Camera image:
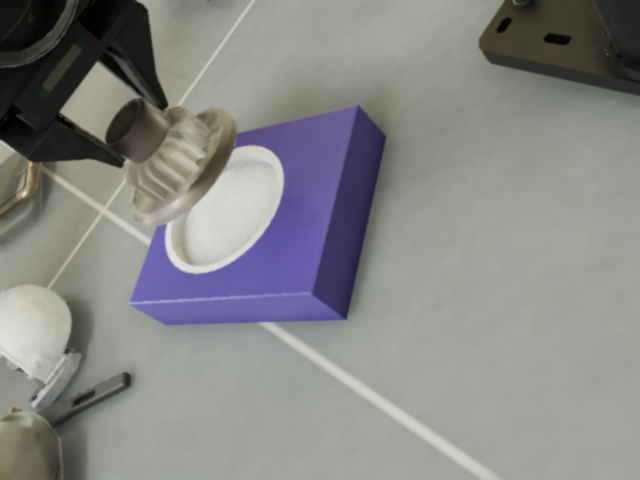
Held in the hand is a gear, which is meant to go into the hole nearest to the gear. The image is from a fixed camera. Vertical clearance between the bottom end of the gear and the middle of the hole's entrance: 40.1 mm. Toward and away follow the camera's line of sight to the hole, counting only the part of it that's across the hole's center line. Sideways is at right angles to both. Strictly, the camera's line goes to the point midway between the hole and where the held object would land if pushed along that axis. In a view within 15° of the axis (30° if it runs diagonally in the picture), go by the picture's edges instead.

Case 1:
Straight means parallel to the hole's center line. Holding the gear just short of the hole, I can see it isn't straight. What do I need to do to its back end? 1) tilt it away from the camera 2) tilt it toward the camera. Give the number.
2
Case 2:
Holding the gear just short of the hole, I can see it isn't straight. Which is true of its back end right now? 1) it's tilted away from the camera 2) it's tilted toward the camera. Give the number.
1
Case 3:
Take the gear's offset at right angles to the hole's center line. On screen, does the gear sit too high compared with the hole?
Yes
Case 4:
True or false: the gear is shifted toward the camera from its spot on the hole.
True
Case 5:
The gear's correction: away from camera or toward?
Away from the camera.
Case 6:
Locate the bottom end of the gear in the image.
(186, 169)
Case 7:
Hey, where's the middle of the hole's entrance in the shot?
(221, 207)
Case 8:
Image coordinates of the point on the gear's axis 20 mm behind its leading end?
(159, 148)
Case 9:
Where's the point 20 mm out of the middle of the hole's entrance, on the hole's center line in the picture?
(199, 190)
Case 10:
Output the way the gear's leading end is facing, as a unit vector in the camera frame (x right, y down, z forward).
[0.63, 0.52, 0.58]
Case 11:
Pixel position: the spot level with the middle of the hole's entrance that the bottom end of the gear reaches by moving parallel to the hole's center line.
(232, 205)
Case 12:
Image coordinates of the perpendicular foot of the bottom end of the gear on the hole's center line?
(176, 172)
